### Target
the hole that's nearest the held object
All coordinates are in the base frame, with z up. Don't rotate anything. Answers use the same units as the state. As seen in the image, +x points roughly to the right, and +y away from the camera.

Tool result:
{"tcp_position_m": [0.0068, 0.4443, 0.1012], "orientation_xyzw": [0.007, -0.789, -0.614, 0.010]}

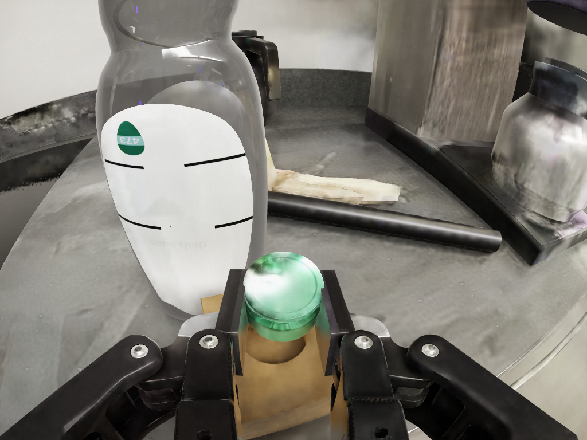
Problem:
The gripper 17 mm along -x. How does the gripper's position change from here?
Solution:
[-0.0170, 0.0000, 0.0000]
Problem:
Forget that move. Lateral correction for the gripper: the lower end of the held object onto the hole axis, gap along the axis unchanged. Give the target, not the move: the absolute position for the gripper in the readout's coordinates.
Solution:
[0.0029, 0.4467, 0.1012]
